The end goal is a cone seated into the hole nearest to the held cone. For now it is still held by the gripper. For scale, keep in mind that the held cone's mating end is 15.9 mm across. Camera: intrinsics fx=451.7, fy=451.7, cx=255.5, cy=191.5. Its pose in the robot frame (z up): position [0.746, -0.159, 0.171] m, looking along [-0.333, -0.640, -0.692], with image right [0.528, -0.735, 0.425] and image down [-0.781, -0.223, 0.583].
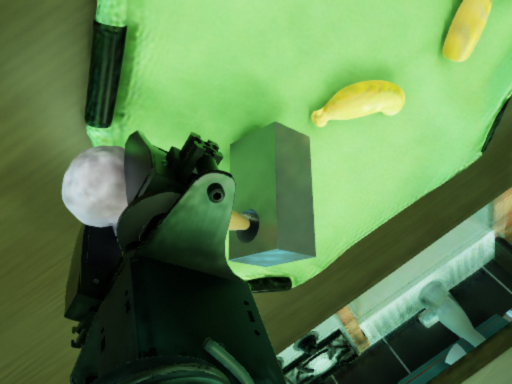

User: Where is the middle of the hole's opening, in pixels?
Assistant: (247, 226)

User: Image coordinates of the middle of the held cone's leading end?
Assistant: (248, 224)

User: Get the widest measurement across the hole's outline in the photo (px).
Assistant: 35 px

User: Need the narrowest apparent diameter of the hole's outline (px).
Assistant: 22 px

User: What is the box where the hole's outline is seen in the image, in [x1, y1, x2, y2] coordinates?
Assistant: [236, 209, 259, 243]

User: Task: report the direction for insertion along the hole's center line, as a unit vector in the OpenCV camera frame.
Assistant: [0.74, 0.22, 0.64]

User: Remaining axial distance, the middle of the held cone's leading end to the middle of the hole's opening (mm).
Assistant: 3 mm

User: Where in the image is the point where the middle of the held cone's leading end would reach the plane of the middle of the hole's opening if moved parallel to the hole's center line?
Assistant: (252, 225)

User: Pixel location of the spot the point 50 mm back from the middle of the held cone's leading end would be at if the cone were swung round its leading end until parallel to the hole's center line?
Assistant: (164, 205)

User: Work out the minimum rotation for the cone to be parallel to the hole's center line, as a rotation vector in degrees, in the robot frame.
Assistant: [4, 0, -1]

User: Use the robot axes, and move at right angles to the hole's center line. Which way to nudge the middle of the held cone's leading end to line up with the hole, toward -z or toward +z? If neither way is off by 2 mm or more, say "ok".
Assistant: -z

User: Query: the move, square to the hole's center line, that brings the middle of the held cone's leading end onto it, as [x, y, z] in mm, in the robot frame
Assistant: [-2.5, 0.0, -2.7]

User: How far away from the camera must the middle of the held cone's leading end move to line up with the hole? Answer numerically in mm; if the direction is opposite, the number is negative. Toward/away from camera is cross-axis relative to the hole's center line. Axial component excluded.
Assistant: 4

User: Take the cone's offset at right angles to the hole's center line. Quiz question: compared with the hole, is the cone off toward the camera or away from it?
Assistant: Toward it

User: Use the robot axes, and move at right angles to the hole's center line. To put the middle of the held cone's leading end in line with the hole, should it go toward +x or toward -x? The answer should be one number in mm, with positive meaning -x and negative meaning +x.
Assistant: 2

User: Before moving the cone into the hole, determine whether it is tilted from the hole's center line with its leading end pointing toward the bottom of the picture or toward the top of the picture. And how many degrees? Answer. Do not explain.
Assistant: down, 1 degree

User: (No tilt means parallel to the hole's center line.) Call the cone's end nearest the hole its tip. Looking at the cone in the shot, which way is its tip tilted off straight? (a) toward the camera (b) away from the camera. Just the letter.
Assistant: a

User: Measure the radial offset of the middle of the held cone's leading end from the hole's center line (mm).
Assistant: 4 mm
